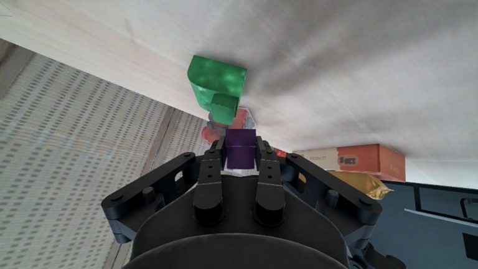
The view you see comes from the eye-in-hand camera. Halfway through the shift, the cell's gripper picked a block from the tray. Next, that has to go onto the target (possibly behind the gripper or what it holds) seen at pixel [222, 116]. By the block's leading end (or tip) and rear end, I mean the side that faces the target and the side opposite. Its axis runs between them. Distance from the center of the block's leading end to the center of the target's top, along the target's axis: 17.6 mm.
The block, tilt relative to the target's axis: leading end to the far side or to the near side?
near side
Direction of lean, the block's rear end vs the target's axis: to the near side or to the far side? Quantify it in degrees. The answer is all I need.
5° to the far side
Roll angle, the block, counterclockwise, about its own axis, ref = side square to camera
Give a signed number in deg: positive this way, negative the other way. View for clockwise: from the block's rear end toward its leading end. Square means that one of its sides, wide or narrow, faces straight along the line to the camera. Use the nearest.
0
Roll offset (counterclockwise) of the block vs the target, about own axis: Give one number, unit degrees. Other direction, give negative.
5
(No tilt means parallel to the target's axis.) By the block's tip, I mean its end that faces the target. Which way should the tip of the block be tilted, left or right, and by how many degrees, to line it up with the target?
Right, 14 degrees
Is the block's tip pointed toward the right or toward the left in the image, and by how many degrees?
Toward the left, 14°
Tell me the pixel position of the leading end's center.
x=240, y=134
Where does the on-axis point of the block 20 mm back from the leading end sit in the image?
x=240, y=150
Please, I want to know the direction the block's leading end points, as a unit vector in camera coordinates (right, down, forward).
[0.01, -0.99, 0.17]
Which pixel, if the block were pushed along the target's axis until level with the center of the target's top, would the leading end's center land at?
x=243, y=121
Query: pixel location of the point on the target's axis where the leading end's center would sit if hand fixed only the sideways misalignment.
x=218, y=129
